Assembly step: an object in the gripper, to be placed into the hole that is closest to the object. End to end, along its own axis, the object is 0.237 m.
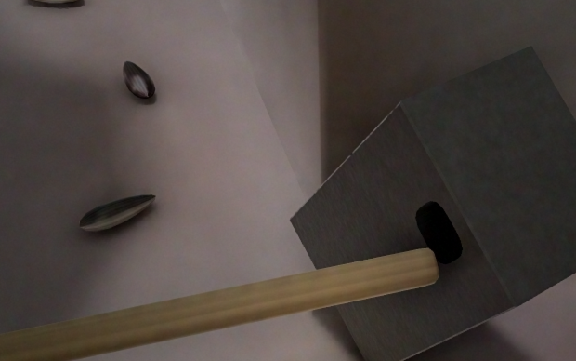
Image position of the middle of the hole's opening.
[438, 233]
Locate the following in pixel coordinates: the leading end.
[435, 264]
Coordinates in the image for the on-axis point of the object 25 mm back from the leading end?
[306, 291]
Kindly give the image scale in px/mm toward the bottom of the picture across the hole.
5.3
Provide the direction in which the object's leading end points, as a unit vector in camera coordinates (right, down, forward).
[0.96, -0.18, 0.20]
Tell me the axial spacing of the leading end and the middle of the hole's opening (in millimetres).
2.2
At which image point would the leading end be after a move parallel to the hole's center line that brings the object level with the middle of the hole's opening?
[444, 260]
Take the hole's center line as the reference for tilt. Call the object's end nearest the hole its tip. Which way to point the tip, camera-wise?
Away from the camera.
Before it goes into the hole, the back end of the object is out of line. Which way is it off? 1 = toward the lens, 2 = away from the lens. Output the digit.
2
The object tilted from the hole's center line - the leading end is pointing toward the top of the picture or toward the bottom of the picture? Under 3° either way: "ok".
down
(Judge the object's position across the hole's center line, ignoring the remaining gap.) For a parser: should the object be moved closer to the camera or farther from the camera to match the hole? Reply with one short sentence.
It should be moved closer to the camera.
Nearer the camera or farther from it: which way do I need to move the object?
Nearer the camera.
